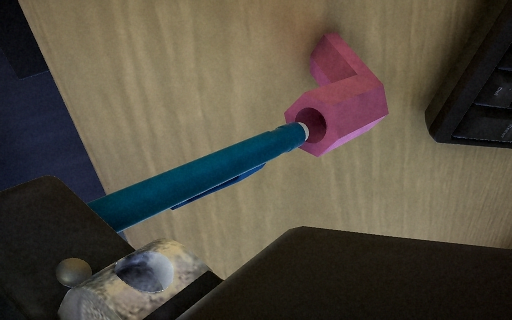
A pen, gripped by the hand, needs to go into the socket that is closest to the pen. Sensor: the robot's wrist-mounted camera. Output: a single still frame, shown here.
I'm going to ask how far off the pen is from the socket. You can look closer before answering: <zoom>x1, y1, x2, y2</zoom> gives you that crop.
<zoom>230, 70, 330, 170</zoom>
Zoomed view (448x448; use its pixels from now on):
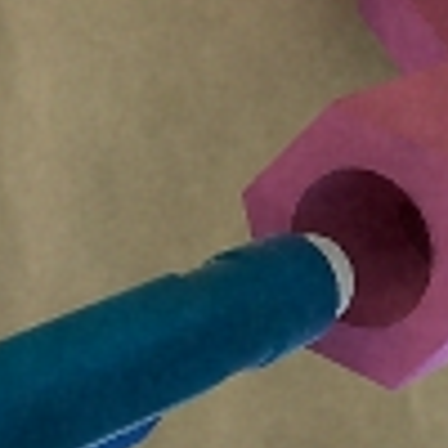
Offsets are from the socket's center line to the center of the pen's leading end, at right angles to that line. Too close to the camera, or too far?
Too far.
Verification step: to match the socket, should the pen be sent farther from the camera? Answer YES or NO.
NO
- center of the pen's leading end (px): [319, 275]
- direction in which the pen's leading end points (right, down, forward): [0.59, -0.27, 0.76]
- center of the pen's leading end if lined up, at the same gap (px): [344, 255]
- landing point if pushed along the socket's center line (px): [335, 269]
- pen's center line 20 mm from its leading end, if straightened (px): [155, 347]
